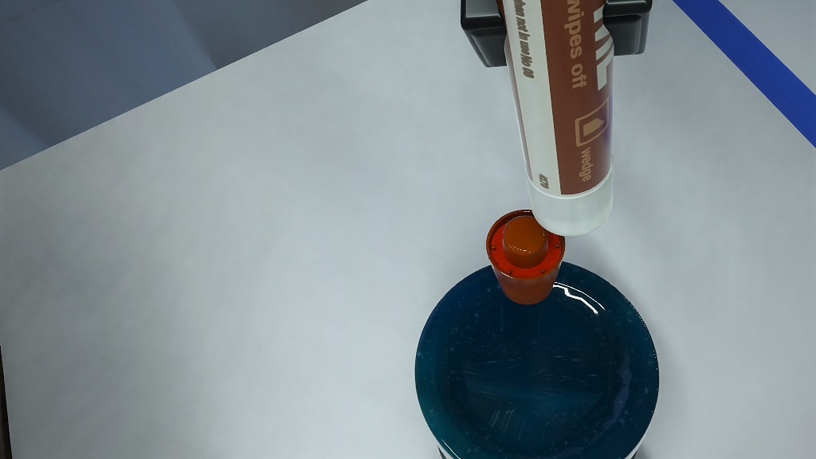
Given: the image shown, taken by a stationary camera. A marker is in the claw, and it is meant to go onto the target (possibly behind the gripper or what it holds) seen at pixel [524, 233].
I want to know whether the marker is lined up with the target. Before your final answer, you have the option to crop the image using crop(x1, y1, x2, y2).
crop(450, 50, 700, 300)
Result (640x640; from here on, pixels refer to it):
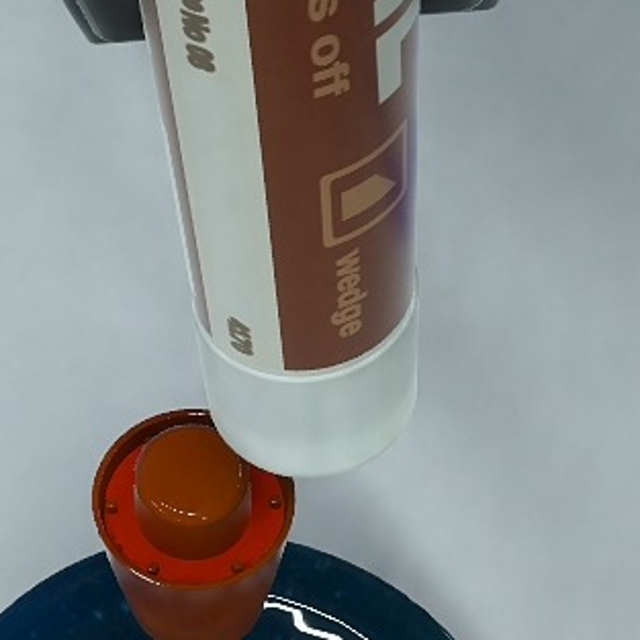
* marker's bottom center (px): (310, 391)
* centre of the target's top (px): (191, 469)
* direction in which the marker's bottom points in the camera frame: [0.25, 0.49, 0.84]
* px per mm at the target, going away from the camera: 9.8
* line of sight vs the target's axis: 27°
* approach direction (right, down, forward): [0.18, 0.45, 0.87]
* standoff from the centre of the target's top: 3 mm
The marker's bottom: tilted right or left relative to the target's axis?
right
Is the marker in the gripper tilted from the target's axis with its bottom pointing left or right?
right
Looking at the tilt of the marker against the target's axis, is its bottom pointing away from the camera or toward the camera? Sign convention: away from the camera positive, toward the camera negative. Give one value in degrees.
-2
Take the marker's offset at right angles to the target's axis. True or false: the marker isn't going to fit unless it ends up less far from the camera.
True
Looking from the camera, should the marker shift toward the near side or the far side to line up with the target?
Near side
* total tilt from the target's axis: 5°
